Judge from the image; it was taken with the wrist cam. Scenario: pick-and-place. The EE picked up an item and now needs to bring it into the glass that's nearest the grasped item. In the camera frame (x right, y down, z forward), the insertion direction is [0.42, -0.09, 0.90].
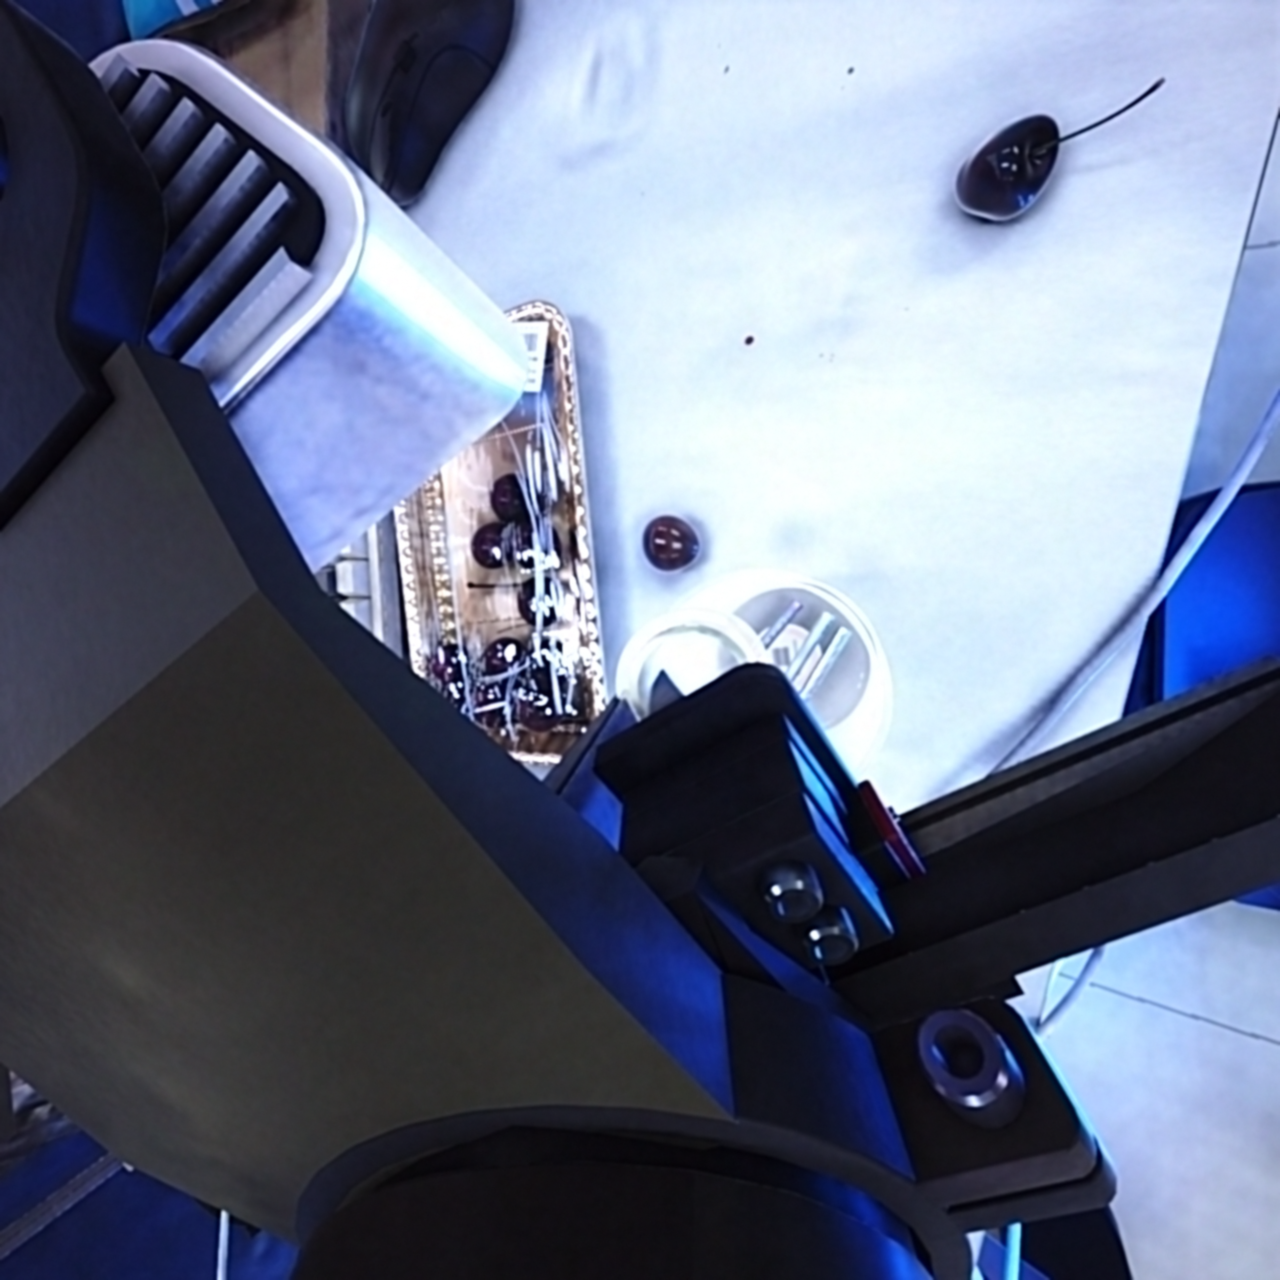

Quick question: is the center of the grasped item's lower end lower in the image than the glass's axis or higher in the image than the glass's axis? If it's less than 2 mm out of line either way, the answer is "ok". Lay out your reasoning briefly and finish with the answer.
Leading end at [699, 676], glass at [751, 693]
Gap along the axis ≈ 16.3 mm
Pushed straight in, it lands at [714, 668]
Its miss has a component of 22.4 px up in the image
Scale that way ≈ 3.08 px/mm
Offset = 22.4 / 3.08 = 7.3 mm
So: higher
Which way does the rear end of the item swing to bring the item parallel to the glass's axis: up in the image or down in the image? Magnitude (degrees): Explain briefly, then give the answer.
Leading end at [699, 676]
10 mm back along its center line: [694, 682]
If it were straight, that would be at [688, 681]
The difference has a component of 0.8 px down in the image
At about 3.55 px/mm, that's 0.8 / 3.55 = 0.2 mm
Its rear end leans asin(0.2 / 10) = 1° that way, so its leading end points up in the image
So: up, 1°
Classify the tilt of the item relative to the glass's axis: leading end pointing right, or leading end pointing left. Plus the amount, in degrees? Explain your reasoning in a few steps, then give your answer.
Leading end at [699, 676]
10 mm back along its center line: [694, 682]
If it were straight, that would be at [688, 681]
The difference has a component of 6.4 px right
At about 3.43 px/mm, that's 6.4 / 3.43 = 1.9 mm
Its rear end leans asin(1.9 / 10) = 11° that way, so its leading end points left
So: left, 11°
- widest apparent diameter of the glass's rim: 239 px
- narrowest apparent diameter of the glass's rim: 224 px
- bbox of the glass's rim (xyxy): [644, 577, 879, 807]
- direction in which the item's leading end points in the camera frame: [0.24, -0.12, 0.96]
